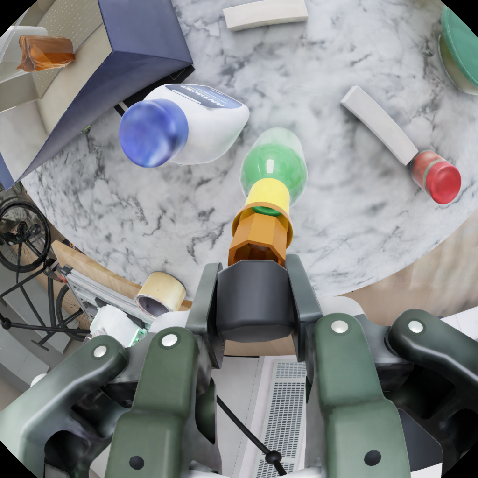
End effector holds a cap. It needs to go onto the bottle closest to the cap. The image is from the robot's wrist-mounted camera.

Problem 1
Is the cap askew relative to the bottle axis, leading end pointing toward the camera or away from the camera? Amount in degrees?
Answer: Toward, 11 deg
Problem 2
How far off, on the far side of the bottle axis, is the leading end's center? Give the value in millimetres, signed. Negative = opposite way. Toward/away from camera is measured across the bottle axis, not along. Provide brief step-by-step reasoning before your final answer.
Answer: Leading end at (253, 277), bottle at (255, 263)
Gap along the axis ≈ 4.2 mm
Pushed straight on, it lands at (255, 269)
Its miss has a component of 5.5 px away from the camera
Scale that way ≈ 1.89 px/mm
Offset = 5.5 / 1.89 = 2.9 mm
=> 2.9
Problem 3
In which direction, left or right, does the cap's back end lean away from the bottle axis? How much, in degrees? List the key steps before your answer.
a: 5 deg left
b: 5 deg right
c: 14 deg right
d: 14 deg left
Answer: Leading end at (253, 277)
20 mm back along its center line: (256, 330)
If it were straight, that would be at (242, 324)
The difference has a component of 15.6 px right
At about 3.21 px/mm, that's 15.6 / 3.21 = 4.9 mm
Its back end leans asin(4.9 / 20) = 14° that way, so its leading end points left
=> c
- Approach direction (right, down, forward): [0.21, -0.60, 0.77]
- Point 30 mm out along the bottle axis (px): (237, 336)
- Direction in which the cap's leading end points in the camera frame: [-0.02, -0.77, 0.64]
